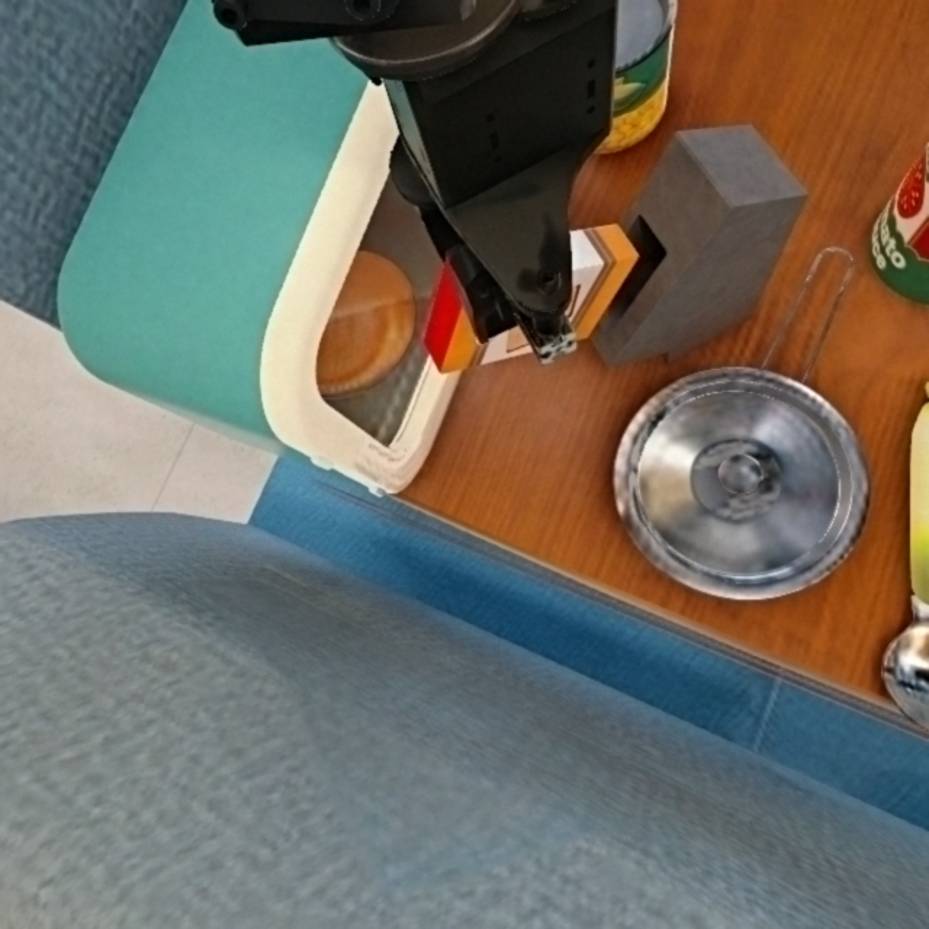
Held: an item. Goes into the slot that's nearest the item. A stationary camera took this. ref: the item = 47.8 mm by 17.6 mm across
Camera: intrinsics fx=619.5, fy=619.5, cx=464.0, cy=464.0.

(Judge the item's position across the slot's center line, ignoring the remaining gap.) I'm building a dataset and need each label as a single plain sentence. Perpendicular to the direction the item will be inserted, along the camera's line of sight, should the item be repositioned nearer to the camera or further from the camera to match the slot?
It should be repositioned further from the camera.
